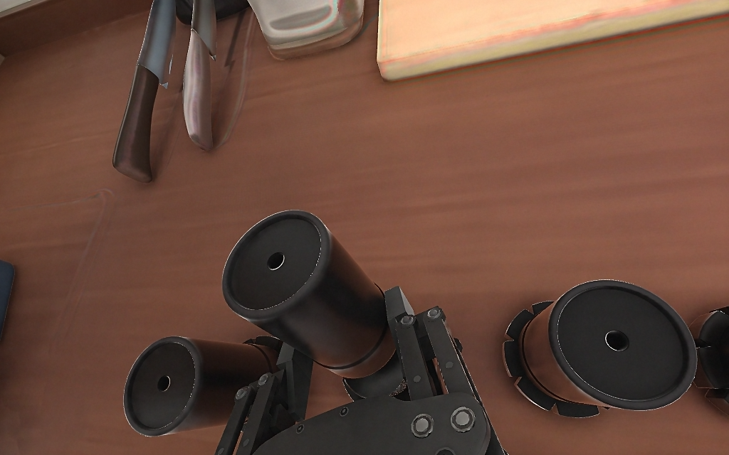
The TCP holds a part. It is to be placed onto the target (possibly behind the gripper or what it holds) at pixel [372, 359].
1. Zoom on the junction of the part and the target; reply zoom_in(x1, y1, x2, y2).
zoom_in(240, 215, 480, 455)
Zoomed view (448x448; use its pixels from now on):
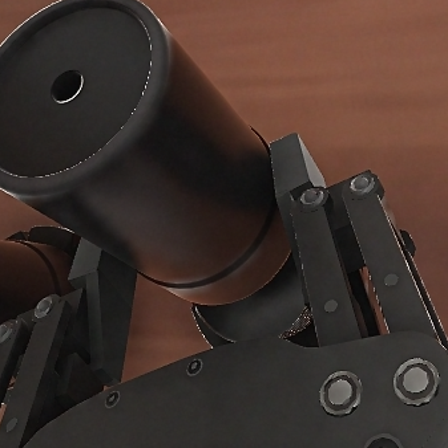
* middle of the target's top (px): x=248, y=270
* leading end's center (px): x=220, y=218
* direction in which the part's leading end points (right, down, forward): [0.36, 0.55, 0.75]
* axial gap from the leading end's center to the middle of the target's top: 10.7 mm
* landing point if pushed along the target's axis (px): x=232, y=222

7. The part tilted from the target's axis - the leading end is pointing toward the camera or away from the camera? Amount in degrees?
8.3 deg toward

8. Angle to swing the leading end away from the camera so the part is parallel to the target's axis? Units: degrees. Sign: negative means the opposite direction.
8.3

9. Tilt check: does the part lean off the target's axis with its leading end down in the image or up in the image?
down

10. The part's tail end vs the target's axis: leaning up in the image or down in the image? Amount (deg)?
9.2 deg up

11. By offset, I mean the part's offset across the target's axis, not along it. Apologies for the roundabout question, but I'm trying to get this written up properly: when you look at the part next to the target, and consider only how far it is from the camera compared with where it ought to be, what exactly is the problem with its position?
It's too far from the camera

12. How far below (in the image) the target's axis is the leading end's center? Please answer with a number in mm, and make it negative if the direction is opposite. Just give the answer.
-10.6
